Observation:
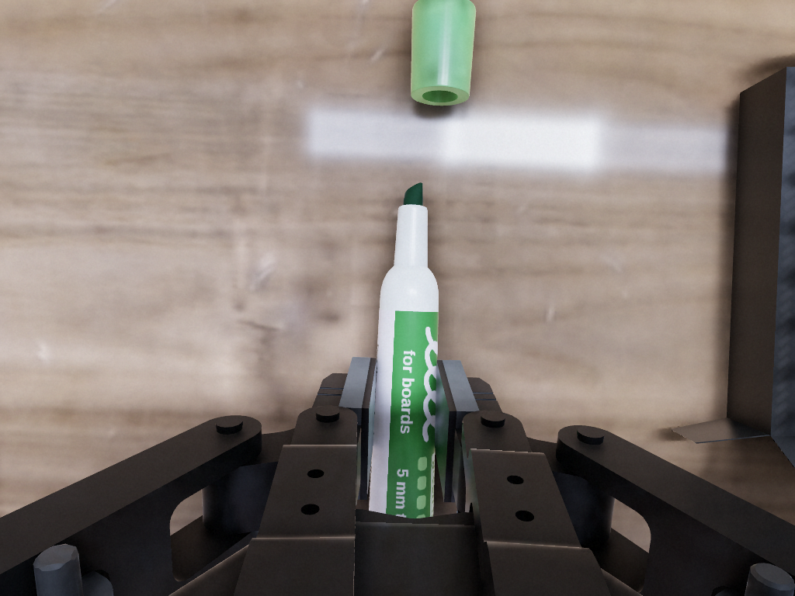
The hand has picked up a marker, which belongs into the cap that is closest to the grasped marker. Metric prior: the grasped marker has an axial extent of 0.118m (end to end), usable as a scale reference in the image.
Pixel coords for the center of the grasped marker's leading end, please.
(416, 182)

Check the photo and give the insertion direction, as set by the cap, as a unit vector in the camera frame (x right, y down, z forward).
[0.05, -1.00, -0.02]

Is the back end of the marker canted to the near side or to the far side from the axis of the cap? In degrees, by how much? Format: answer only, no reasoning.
2° to the near side

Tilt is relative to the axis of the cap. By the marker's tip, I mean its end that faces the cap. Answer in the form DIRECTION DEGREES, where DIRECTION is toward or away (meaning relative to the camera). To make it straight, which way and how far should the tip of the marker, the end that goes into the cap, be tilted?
toward 2

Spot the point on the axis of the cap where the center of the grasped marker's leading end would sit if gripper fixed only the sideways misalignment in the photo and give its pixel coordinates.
(435, 181)

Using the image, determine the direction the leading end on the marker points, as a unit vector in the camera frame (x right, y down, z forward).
[0.04, -1.00, 0.01]

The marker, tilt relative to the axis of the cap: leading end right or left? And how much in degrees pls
0°

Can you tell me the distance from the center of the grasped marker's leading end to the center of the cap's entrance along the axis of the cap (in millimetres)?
22.8

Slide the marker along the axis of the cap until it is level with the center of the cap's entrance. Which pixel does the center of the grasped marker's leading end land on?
(420, 99)

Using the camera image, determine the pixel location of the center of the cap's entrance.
(440, 96)
